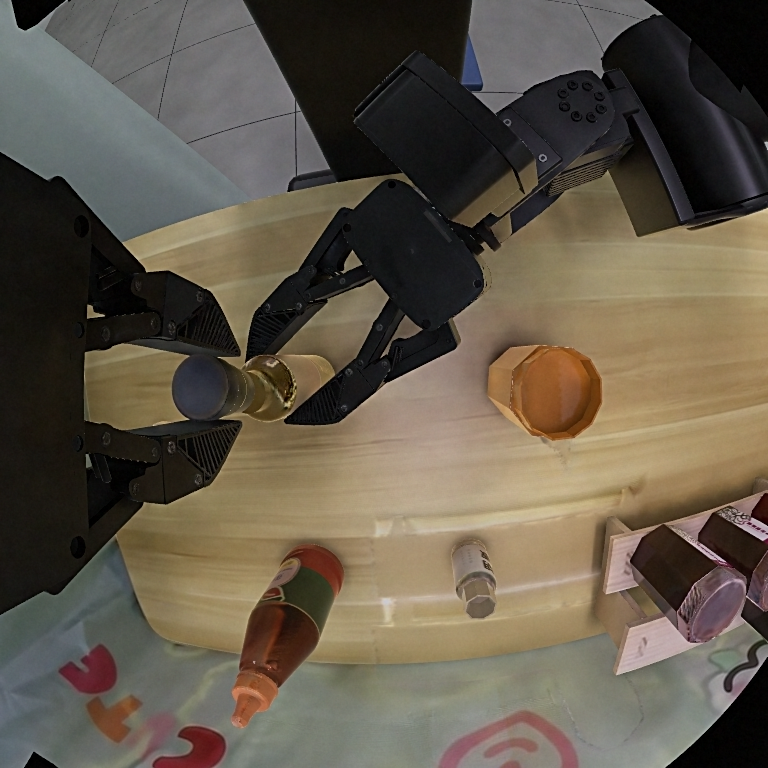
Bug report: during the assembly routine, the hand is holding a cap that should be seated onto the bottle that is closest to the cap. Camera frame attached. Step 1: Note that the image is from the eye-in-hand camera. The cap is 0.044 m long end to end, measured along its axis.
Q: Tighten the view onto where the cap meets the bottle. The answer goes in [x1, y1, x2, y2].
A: [160, 330, 290, 460]
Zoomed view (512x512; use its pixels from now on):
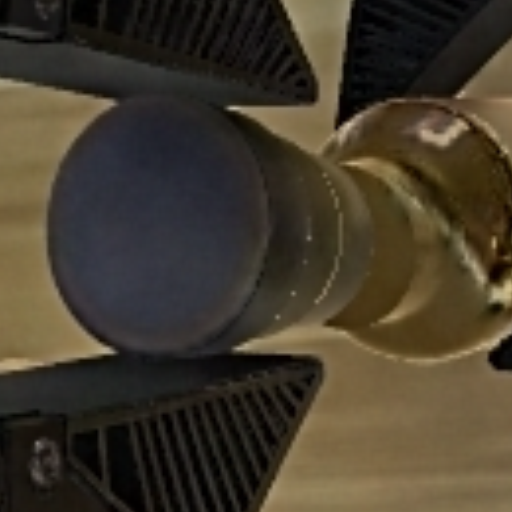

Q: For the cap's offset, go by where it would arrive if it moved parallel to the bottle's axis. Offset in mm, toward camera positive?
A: -5.4 mm

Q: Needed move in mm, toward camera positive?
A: 5.4 mm

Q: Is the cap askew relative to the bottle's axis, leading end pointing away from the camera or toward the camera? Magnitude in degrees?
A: away, 5°

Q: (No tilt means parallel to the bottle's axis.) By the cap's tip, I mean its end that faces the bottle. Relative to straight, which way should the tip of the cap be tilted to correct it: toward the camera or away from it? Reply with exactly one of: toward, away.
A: toward

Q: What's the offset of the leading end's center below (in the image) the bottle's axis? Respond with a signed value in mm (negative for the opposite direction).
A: -2.6

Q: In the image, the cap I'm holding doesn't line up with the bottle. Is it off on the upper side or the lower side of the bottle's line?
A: upper

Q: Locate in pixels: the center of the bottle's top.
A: [341, 247]

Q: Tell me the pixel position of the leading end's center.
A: [293, 240]

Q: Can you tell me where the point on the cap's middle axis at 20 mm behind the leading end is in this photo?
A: [236, 235]

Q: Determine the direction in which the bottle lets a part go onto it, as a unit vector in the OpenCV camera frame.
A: [0.09, -0.07, 0.99]

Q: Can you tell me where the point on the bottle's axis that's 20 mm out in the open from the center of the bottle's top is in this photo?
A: [281, 261]

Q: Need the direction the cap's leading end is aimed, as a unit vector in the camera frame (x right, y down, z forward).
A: [0.02, 0.05, 1.00]

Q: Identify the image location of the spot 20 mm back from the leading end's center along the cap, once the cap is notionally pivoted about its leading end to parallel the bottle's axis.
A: [228, 252]

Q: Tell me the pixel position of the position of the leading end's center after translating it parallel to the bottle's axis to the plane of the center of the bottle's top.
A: [307, 237]

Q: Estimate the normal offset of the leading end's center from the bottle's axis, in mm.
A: 6.0 mm
